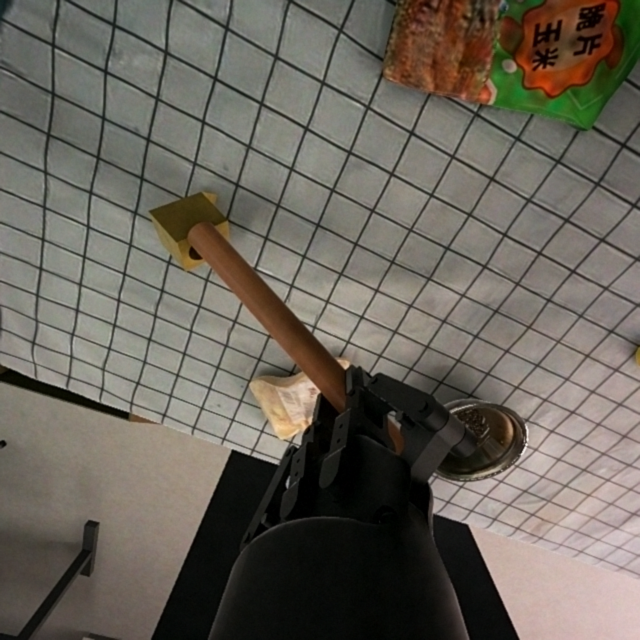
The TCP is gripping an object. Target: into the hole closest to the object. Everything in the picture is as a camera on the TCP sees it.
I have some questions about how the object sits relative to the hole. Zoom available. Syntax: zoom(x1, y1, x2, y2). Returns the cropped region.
zoom(170, 170, 300, 300)
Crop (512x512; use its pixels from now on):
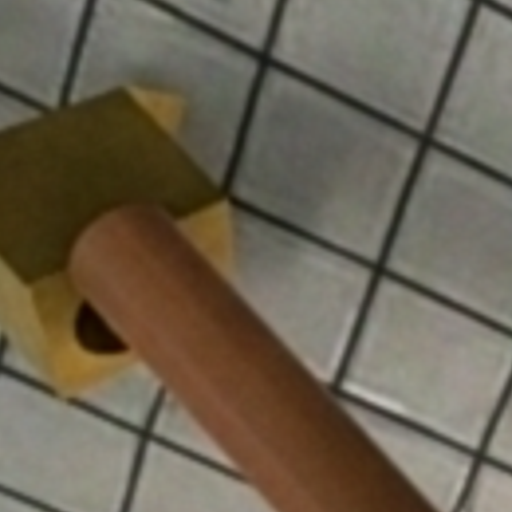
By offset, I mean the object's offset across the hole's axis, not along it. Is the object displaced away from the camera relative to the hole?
No
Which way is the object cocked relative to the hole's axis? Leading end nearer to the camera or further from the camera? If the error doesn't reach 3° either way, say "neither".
neither
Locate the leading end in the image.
(122, 250)
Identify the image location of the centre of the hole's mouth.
(128, 310)
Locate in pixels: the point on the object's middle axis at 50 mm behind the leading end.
(263, 406)
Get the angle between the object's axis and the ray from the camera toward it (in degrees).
53°
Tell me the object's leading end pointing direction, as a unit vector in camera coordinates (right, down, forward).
[-0.67, -0.72, 0.15]
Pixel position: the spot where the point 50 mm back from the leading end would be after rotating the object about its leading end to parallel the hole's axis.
(264, 405)
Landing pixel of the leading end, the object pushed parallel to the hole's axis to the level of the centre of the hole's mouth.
(122, 250)
